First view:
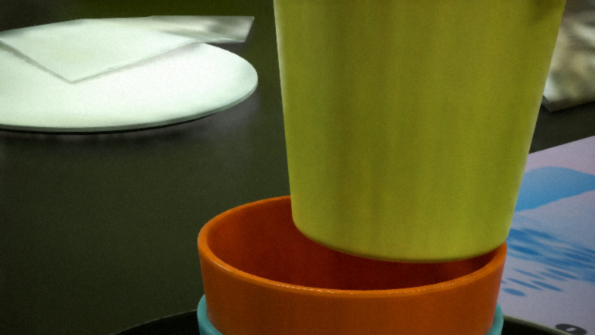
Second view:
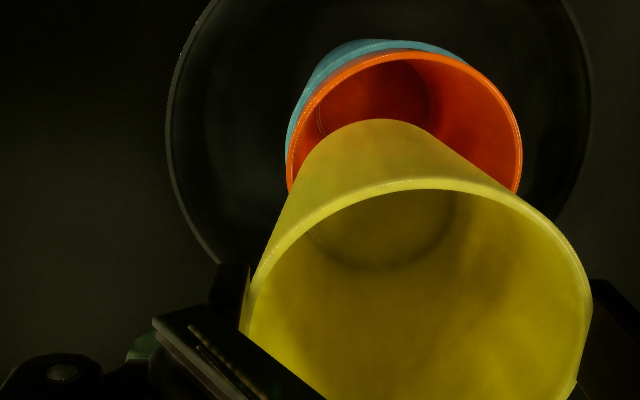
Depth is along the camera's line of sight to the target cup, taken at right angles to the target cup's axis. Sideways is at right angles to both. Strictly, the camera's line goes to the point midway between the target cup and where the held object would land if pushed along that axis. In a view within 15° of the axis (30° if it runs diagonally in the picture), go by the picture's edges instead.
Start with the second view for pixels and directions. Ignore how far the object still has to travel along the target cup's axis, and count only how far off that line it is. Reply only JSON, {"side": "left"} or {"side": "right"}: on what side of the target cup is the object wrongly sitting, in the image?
{"side": "left"}
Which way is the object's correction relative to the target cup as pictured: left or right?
Right
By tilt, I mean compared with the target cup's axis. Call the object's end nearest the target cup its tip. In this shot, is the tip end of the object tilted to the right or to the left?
It's tilted to the right.
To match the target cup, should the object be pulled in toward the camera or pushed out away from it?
Pulled in
